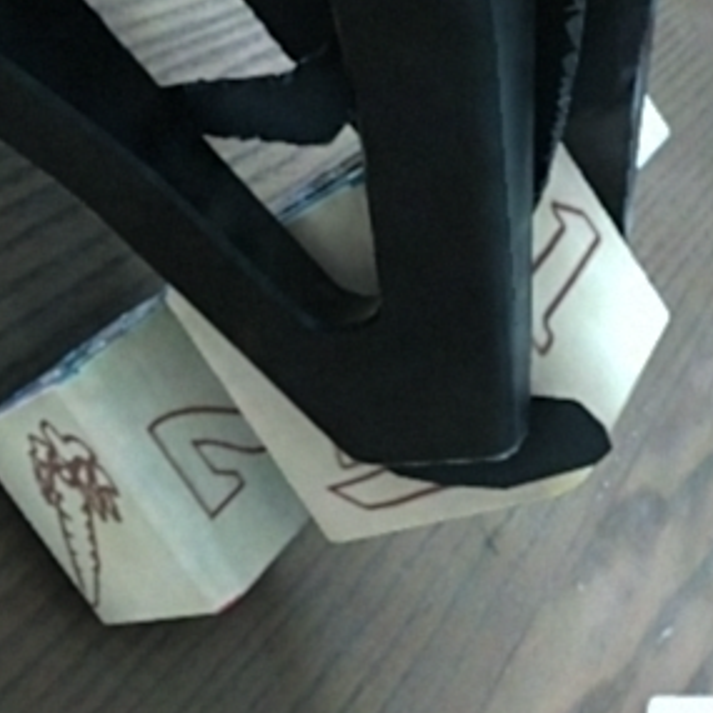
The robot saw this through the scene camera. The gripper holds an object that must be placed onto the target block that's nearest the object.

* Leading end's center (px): x=314, y=347
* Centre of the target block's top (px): x=231, y=415
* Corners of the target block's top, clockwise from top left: x=64, y=374, x=230, y=248, x=371, y=449, x=232, y=610
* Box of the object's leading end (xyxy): [151, 180, 445, 546]
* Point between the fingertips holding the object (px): x=505, y=358
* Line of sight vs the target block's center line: 37°
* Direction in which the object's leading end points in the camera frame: [-0.61, 0.35, 0.71]
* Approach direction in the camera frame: [-0.56, 0.33, 0.76]
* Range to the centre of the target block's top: 11.1 cm
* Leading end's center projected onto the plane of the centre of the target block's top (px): x=255, y=372

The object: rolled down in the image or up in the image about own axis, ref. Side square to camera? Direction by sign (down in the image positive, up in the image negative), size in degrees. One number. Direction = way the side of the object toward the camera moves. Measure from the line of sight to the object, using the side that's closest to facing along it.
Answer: 15

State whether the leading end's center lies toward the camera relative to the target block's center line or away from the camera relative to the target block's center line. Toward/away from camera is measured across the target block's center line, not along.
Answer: Away

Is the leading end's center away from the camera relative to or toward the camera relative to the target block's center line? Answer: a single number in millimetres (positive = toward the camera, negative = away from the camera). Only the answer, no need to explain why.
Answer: -5.5

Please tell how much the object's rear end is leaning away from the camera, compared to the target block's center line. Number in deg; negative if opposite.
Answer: 4

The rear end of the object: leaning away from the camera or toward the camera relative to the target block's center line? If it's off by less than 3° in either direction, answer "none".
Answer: Away
